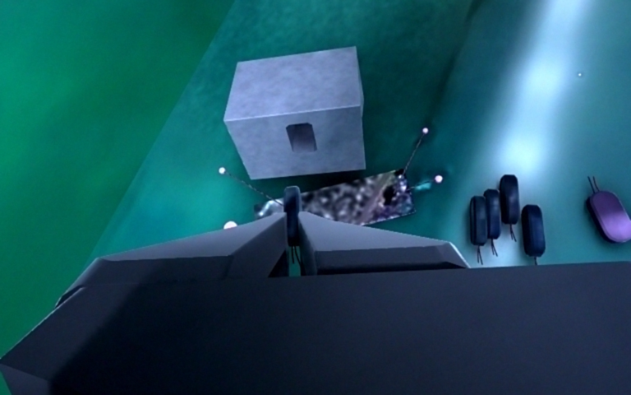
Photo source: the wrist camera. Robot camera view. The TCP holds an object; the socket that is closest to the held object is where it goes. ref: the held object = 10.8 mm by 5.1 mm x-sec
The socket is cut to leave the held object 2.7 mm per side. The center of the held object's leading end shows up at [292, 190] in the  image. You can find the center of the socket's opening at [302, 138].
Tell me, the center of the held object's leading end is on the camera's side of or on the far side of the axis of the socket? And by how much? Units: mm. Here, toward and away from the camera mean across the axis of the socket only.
camera's side, 1 mm
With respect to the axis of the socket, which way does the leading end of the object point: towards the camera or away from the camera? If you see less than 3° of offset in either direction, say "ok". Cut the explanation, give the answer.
ok
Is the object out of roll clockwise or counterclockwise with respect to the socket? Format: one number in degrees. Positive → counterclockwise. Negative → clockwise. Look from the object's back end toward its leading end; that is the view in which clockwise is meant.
-3
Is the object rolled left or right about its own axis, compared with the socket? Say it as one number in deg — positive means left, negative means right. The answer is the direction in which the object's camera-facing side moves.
-3
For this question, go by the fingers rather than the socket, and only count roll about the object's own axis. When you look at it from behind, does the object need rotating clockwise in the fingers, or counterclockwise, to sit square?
clockwise
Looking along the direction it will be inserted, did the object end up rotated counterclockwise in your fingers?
Yes
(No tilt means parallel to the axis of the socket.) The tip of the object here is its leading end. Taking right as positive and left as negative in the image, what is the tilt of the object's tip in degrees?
-4°
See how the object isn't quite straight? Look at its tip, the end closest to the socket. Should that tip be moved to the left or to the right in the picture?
Right
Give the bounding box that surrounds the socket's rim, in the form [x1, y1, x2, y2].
[286, 122, 317, 153]
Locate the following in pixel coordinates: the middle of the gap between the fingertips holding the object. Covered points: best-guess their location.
[293, 230]
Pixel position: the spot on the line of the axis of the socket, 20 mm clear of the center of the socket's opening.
[299, 177]
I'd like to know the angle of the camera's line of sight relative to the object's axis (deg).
53°
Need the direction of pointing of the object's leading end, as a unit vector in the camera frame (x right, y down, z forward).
[-0.05, -0.81, 0.59]
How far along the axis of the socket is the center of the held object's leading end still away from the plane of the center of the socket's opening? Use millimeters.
27 mm
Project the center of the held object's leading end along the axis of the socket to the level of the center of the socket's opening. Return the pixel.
[296, 136]
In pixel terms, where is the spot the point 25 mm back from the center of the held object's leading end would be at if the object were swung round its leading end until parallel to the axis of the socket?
[288, 252]
